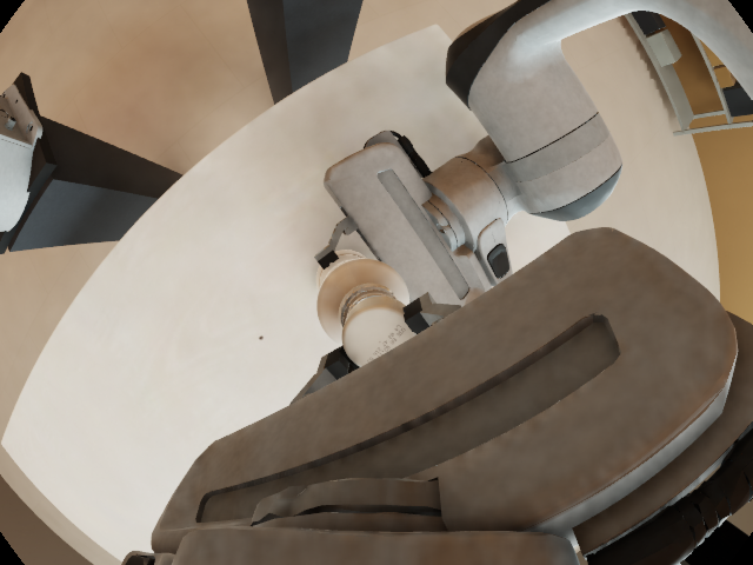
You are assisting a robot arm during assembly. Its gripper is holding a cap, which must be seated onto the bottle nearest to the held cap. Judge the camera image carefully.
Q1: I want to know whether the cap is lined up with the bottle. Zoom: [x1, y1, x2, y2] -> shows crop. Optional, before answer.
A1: [300, 250, 430, 380]
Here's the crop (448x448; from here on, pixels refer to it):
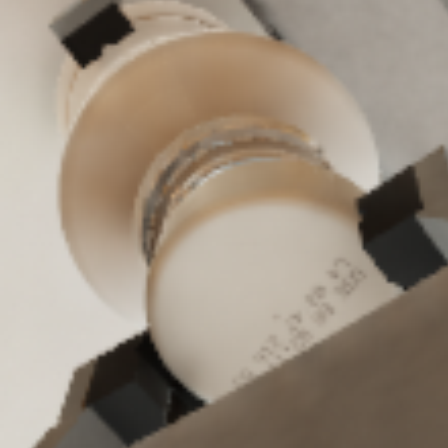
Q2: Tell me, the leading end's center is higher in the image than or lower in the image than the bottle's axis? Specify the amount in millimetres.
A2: 0.4 mm higher
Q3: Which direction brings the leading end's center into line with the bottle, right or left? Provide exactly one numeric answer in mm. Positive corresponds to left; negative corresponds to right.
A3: -0.4
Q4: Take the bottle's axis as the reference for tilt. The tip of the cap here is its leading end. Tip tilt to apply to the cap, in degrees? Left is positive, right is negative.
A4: +15°
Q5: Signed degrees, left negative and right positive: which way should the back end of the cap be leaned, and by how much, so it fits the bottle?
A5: +15°
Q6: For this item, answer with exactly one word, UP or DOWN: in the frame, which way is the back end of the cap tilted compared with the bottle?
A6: DOWN
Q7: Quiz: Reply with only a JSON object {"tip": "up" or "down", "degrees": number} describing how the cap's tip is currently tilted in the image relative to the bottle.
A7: {"tip": "up", "degrees": 8}
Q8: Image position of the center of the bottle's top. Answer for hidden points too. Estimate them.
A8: (260, 248)
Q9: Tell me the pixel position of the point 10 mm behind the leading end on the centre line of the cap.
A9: (276, 306)
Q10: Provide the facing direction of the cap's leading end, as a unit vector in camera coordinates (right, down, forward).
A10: [0.07, -0.29, 0.95]
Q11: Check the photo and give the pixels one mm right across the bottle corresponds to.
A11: 5.9
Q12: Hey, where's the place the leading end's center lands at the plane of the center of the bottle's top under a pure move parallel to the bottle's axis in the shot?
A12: (258, 246)
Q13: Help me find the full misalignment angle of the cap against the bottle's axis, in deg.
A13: 17
